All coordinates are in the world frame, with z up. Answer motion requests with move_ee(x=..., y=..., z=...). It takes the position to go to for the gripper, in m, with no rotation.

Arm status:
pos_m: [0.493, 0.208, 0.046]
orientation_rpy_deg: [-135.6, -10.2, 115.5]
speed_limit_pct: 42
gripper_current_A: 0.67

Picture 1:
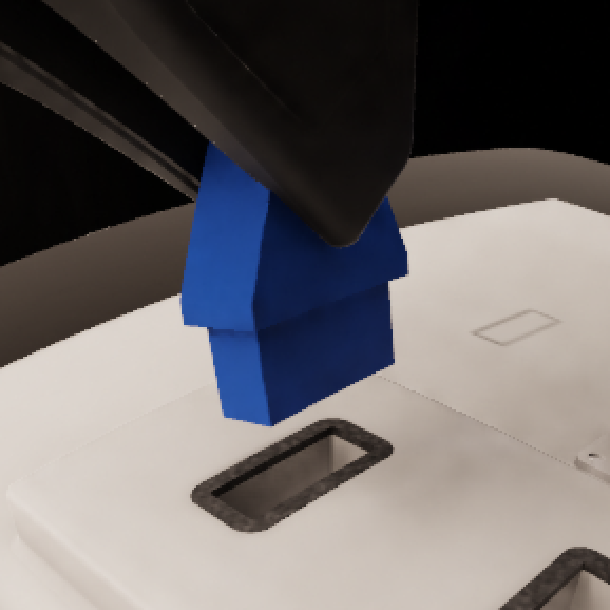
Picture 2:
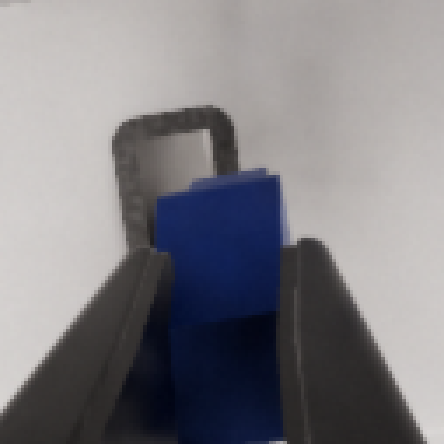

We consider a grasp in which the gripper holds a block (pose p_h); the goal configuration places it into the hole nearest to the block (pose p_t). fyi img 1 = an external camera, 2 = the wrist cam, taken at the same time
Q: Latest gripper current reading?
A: 0.67 A
